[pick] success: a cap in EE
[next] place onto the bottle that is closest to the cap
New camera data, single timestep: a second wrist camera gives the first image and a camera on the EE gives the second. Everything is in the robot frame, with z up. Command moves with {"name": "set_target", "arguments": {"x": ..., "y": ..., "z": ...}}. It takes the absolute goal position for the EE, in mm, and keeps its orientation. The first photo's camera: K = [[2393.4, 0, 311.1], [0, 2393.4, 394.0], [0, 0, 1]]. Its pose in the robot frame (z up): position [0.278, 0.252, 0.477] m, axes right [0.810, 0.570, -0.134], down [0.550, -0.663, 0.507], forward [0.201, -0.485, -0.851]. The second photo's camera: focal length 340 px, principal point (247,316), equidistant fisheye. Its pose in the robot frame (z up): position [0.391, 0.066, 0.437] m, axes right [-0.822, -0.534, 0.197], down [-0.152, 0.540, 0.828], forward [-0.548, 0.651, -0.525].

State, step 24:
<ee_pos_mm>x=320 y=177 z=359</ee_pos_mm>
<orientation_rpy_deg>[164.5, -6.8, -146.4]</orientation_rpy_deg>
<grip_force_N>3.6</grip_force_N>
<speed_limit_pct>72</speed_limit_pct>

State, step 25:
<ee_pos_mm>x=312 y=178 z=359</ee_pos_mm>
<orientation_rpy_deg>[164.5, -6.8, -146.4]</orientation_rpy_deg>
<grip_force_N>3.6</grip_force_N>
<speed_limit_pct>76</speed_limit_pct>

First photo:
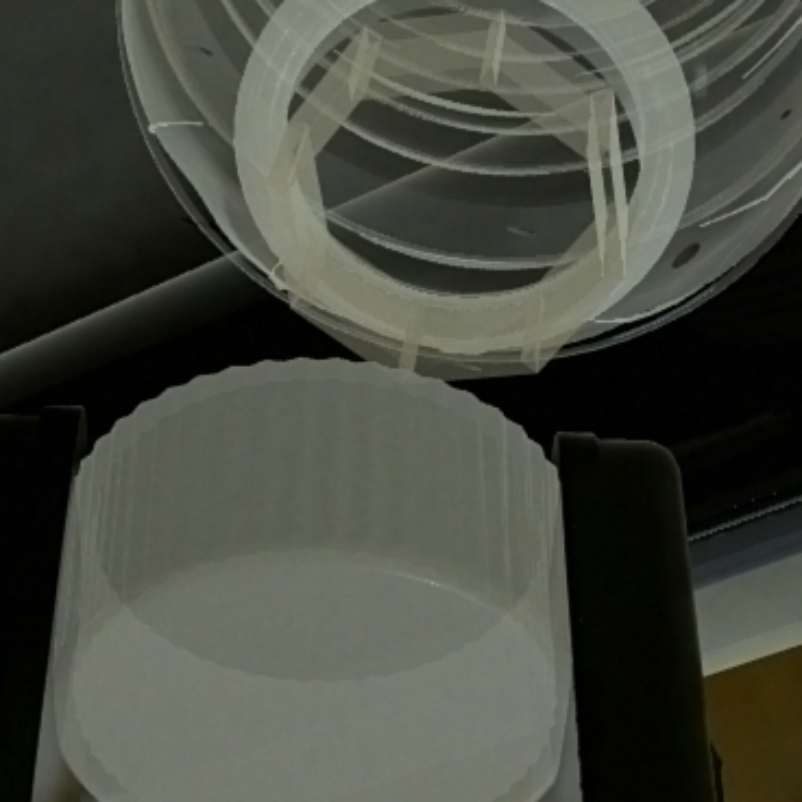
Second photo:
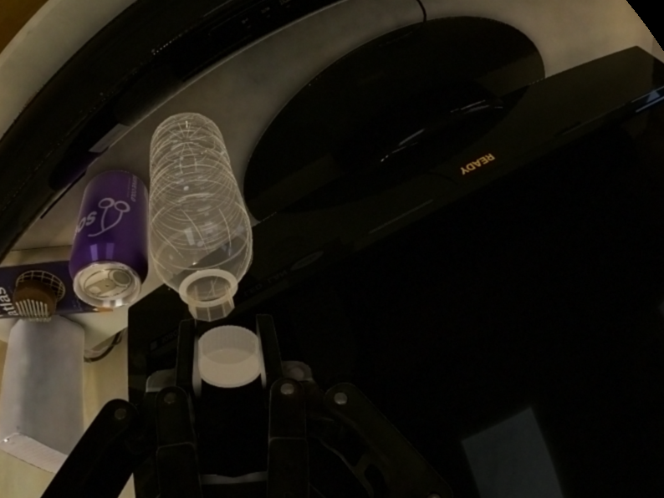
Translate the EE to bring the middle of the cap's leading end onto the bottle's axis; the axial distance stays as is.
{"name": "set_target", "arguments": {"x": 312, "y": 186, "z": 359}}

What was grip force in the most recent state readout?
3.6 N
